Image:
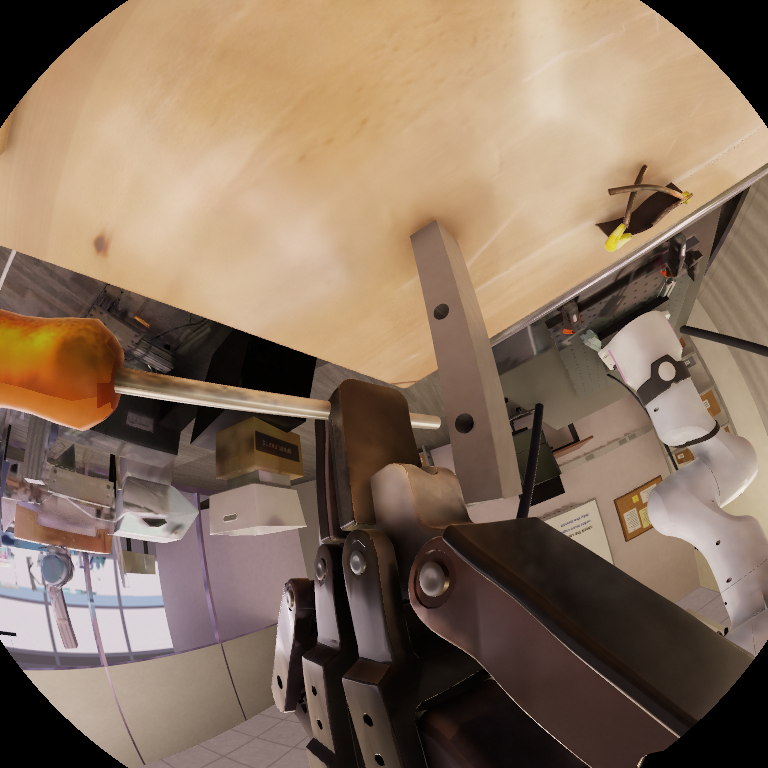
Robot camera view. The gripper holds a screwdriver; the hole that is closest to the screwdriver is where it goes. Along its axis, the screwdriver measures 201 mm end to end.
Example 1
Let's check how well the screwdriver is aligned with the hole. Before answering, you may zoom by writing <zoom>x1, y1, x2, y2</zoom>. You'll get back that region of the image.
<zoom>400, 380, 500, 480</zoom>
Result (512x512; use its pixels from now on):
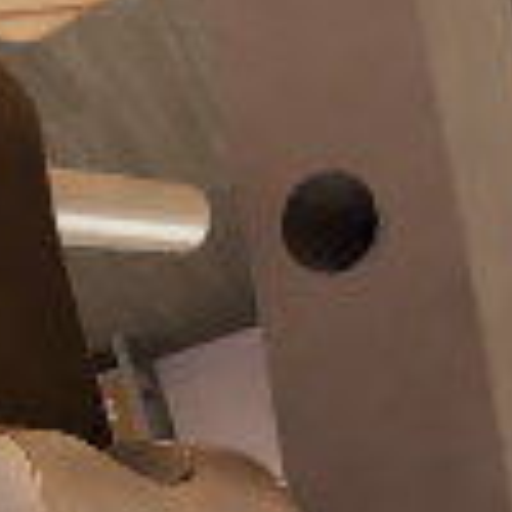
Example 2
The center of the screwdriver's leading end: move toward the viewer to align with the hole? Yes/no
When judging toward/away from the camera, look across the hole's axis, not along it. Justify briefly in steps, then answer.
Leading end at x=189, y=219, hole at x=328, y=222
Gap along the axis ≈ 22.3 mm
Pushed straight in, it lands at x=342, y=252
Its miss has a component of 20.2 px toward the viewer
Scale that way ≈ 11.54 px/mm
Offset = 20.2 / 11.54 = 1.8 mm
=> no
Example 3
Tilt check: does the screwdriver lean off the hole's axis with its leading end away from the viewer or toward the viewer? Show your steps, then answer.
If it were straight, the screwdriver would be seen about 33° from end-on
It's seen about 45° from end-on
Its rear end leans 45 - 33 = 12° away from the viewer, so its leading end points toward the viewer
=> toward
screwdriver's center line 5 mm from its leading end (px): x=133, y=214
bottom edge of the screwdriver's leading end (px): x=183, y=253
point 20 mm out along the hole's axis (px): x=192, y=188
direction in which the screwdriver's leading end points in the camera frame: [0.81, 0.15, 0.57]
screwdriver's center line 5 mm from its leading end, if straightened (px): x=146, y=209
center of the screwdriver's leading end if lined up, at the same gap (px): x=174, y=183
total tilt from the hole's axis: 13°
